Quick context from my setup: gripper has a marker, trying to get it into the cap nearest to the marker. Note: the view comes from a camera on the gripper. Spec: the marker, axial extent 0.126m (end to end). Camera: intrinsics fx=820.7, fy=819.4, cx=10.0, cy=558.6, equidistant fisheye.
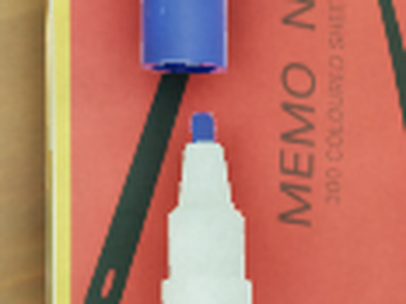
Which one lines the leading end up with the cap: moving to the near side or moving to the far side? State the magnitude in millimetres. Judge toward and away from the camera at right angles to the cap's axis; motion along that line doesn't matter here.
Can't tell exactly from this view: probably between 1.0 mm to the far side and 20.0 mm to the far side. I'd look again from closer, or from another side.
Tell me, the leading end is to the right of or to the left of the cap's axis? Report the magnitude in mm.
right, 3.1 mm
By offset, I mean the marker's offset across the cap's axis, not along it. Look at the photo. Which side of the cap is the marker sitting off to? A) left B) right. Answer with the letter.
B
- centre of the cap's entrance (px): (184, 68)
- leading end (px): (202, 114)
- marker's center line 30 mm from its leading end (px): (207, 287)
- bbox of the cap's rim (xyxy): [149, 62, 219, 72]
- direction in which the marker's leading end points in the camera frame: [-0.01, -0.98, -0.20]
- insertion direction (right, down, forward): [-0.01, -0.90, -0.44]
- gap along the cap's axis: 9.2 mm
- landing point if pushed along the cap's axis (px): (202, 61)
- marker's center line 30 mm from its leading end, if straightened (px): (197, 287)
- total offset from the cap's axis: 9.1 mm
